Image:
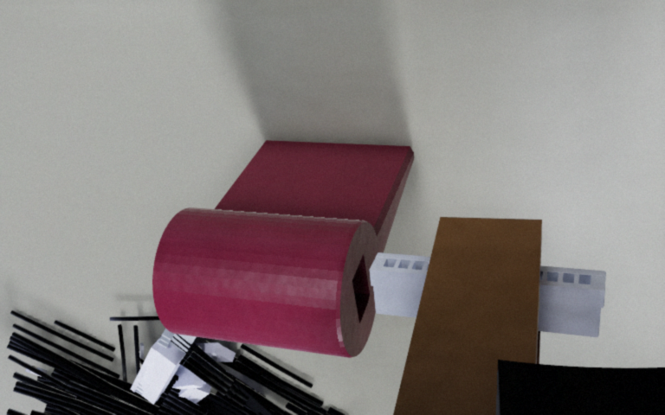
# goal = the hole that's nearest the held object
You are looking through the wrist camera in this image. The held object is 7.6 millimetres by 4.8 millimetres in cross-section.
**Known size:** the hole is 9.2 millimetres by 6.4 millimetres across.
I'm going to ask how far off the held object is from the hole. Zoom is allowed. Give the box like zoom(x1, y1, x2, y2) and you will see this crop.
zoom(250, 95, 570, 415)
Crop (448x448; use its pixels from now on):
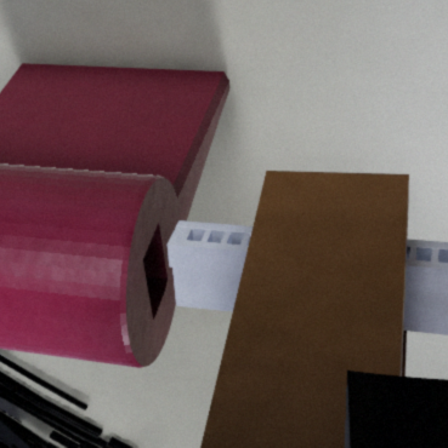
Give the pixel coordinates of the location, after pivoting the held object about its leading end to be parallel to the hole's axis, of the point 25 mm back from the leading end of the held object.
(427, 288)
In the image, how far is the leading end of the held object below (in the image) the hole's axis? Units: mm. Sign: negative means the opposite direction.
-1.1
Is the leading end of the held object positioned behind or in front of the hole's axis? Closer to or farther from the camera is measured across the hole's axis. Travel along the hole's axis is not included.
in front
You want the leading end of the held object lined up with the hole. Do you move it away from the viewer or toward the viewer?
away
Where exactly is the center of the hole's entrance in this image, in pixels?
(156, 271)
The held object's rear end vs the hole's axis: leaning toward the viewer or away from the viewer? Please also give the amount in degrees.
0°
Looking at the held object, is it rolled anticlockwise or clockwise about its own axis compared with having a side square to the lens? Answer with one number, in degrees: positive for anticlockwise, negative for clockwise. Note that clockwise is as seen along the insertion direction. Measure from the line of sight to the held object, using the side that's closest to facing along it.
34
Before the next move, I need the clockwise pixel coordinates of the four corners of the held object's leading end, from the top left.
(178, 219), (183, 280), (171, 306), (165, 243)
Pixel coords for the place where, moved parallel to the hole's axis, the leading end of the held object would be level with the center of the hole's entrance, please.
(136, 258)
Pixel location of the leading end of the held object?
(174, 262)
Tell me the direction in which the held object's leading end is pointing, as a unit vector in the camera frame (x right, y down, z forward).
[-0.94, -0.06, 0.33]
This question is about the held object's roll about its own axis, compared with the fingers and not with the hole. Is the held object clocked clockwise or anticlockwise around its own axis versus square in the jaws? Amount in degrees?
clockwise, 10°
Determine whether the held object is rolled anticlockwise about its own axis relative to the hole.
no
